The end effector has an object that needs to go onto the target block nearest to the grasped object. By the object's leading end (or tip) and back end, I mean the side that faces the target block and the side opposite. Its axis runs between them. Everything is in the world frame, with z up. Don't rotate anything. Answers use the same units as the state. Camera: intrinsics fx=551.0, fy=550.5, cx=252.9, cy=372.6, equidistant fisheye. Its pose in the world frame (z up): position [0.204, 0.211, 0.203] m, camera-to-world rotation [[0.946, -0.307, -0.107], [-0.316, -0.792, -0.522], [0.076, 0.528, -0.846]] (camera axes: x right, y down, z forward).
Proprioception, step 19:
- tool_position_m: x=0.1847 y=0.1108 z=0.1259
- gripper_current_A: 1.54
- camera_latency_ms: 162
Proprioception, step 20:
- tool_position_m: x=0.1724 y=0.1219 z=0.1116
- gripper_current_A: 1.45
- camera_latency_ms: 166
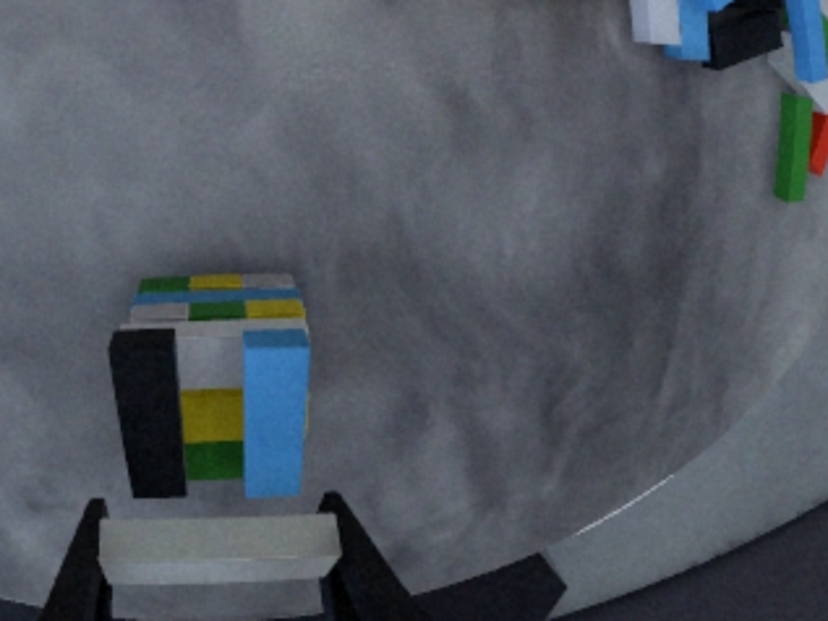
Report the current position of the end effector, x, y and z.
x=0.1724 y=0.1219 z=0.1116
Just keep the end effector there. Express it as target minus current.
x=0.0000 y=0.0000 z=0.0000
